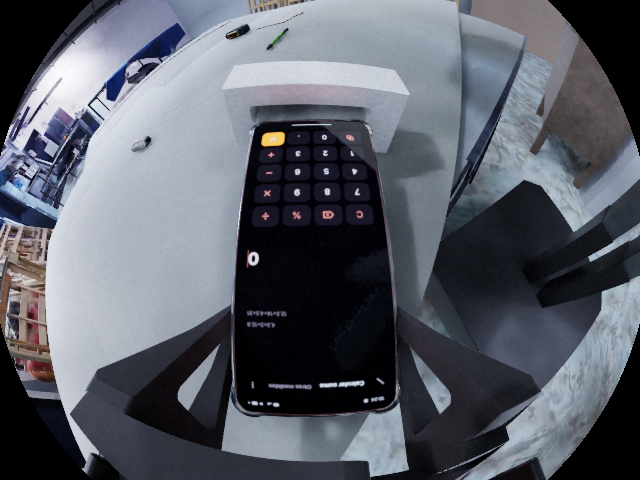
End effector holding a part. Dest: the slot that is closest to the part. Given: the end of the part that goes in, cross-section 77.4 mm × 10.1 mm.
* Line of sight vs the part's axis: 42°
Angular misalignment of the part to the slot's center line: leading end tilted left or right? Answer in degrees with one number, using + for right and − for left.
1
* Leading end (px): [310, 122]
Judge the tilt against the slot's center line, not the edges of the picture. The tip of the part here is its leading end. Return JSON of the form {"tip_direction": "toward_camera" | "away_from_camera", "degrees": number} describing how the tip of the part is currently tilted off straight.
{"tip_direction": "toward_camera", "degrees": 4}
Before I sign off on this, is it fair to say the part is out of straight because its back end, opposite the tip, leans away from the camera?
Yes
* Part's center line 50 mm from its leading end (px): [311, 185]
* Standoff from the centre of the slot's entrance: 8.5 mm
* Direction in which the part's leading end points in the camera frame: [-0.03, -0.95, 0.32]
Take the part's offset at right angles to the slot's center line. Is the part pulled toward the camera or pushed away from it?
pushed
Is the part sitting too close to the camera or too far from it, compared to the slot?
Too far
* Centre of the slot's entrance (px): [310, 112]
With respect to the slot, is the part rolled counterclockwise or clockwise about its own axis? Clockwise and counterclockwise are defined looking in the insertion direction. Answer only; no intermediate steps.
Counterclockwise
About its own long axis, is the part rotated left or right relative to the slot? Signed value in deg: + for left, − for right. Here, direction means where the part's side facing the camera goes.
3
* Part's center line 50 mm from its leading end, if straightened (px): [312, 181]
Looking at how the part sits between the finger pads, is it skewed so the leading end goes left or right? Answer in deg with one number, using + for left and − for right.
2
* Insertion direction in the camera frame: [-0.04, -0.92, 0.39]
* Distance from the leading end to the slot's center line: 1.7 mm
